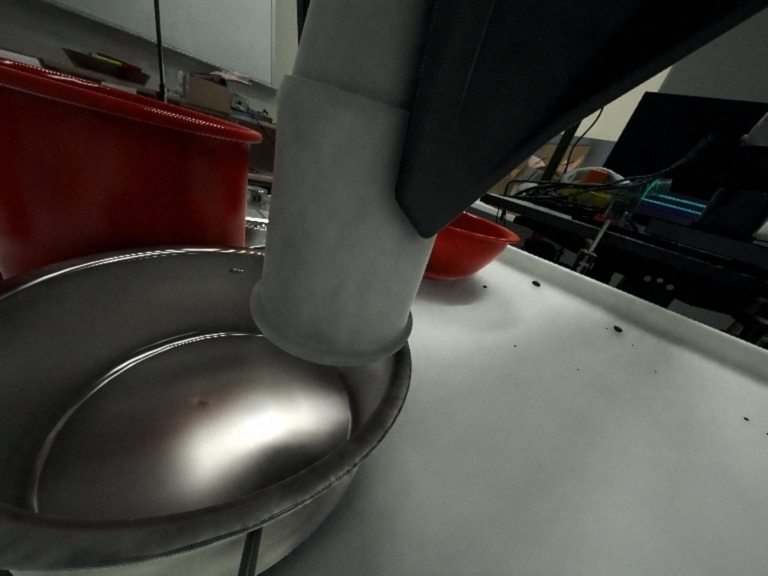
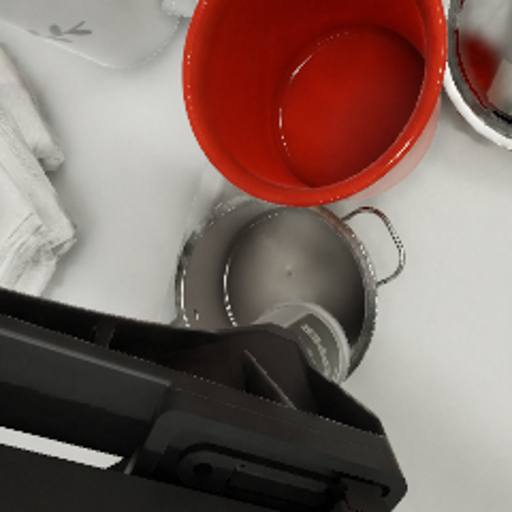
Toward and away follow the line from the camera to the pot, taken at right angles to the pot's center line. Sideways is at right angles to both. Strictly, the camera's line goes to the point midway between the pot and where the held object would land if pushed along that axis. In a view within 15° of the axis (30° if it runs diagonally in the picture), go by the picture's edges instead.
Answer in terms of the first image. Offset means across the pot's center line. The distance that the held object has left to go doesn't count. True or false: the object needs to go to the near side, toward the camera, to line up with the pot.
True

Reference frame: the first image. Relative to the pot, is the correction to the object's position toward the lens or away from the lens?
Toward the lens

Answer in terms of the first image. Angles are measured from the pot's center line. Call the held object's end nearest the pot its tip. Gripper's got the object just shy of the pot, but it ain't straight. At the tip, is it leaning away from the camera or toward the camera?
Away

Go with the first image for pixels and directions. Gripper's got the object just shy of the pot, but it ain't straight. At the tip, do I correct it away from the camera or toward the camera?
Toward

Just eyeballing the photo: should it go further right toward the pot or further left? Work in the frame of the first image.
It should go further left.

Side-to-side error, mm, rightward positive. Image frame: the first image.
26.3 mm
